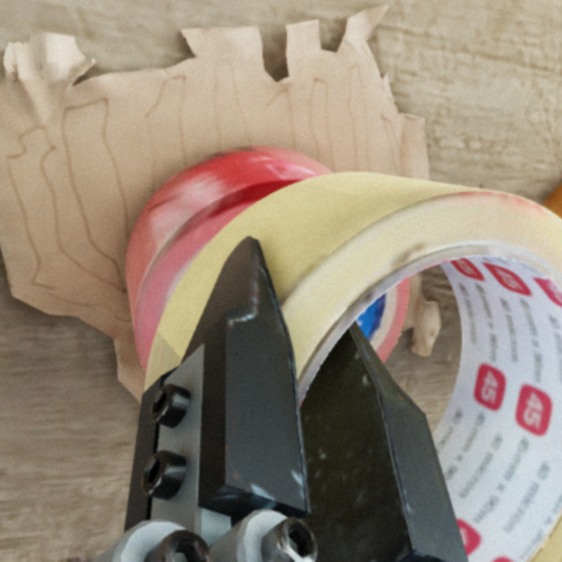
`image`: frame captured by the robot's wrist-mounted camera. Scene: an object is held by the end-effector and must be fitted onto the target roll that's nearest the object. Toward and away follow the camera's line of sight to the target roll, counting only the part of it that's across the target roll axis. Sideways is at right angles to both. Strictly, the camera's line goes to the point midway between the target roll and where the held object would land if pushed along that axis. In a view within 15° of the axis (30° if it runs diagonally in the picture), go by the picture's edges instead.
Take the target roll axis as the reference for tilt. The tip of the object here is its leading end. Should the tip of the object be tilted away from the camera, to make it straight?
No
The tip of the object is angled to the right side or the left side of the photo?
It is angled to the left side.
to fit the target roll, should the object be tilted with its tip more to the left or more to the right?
right
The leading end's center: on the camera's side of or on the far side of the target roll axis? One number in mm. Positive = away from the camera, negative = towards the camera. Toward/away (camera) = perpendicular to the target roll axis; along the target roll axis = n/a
-20.3
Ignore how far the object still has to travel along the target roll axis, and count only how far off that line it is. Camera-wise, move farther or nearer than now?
Farther
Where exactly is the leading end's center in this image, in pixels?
(345, 368)
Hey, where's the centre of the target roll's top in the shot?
(283, 315)
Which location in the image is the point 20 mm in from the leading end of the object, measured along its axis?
(388, 397)
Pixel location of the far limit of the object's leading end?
(425, 493)
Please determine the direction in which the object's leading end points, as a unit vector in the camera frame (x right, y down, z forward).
[-0.51, -0.14, 0.85]
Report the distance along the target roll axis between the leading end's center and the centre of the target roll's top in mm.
69.4 mm
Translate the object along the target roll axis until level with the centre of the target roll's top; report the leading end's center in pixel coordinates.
(275, 261)
